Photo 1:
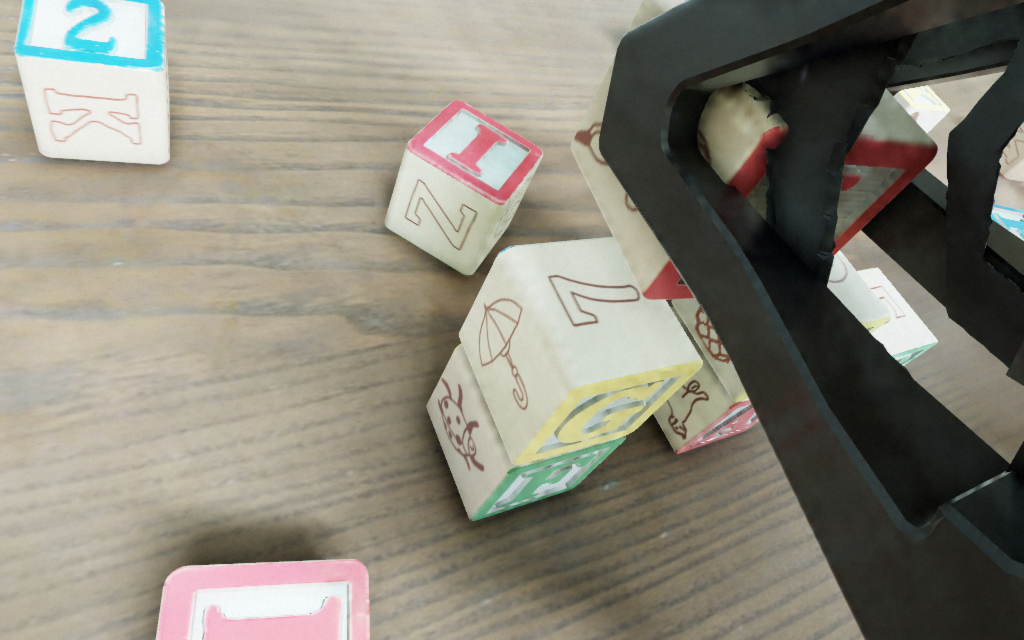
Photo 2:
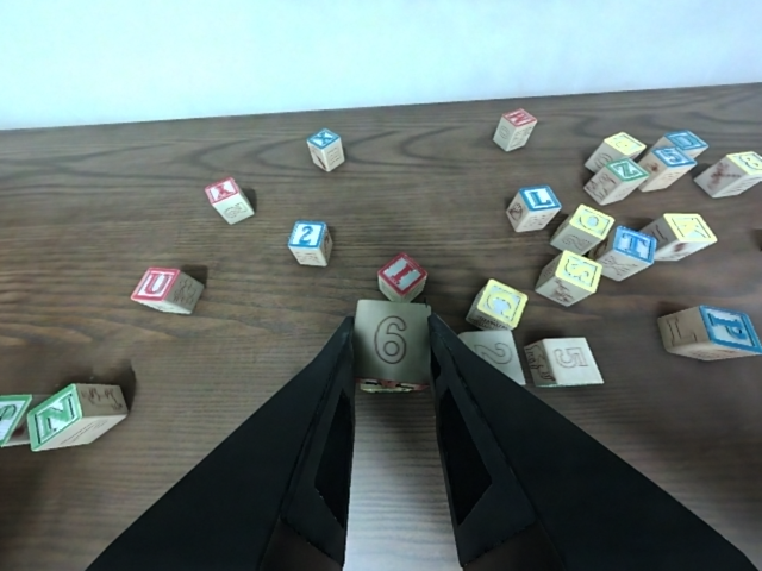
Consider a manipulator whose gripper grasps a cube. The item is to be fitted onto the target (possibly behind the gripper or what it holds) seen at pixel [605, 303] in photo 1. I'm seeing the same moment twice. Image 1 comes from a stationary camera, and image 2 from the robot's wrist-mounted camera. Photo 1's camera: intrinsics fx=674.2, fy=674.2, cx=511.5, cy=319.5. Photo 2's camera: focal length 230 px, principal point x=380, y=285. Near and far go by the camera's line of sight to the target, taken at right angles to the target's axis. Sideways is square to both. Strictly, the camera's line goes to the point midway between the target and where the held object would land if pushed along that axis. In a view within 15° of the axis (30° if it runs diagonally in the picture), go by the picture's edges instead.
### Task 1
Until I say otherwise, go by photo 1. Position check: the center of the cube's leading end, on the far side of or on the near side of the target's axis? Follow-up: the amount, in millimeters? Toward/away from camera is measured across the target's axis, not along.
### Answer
Far side, 2 mm
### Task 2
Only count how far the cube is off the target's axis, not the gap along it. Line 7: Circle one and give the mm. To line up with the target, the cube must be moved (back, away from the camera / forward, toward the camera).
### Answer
Forward, toward the camera, 2 mm
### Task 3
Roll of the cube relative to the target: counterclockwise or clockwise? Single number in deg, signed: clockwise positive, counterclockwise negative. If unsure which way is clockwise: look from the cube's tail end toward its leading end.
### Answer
+6
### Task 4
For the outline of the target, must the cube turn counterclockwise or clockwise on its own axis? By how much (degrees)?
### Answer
Counterclockwise, 6°
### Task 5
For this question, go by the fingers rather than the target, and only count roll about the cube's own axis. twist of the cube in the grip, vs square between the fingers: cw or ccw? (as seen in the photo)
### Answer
cw
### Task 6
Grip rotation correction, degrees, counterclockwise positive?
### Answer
+8°
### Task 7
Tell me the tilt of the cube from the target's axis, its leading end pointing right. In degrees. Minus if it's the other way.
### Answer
+1
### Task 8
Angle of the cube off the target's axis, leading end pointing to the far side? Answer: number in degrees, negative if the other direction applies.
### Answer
-1
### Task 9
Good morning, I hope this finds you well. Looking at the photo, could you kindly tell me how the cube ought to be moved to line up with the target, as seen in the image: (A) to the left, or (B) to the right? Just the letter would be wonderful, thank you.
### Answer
A
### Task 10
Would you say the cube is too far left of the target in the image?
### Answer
No
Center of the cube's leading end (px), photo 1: x=677, y=223
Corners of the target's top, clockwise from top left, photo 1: x=503, y=244, x=630, y=233, x=708, y=361, x=575, y=391
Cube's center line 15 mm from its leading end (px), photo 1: x=732, y=149
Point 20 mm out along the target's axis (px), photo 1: x=662, y=228
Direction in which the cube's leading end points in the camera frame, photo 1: [-0.33, 0.59, 0.74]
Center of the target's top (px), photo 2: x=387, y=359
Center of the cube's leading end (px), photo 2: x=391, y=353
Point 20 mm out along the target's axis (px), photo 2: x=386, y=353
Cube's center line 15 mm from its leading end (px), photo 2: x=391, y=346
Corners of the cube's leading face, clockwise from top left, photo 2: x=365, y=321, x=421, y=326, x=420, y=390, x=356, y=383
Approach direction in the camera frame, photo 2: [0.04, 0.44, 0.90]
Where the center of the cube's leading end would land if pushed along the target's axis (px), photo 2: x=391, y=360
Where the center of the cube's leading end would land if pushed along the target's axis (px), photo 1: x=616, y=303
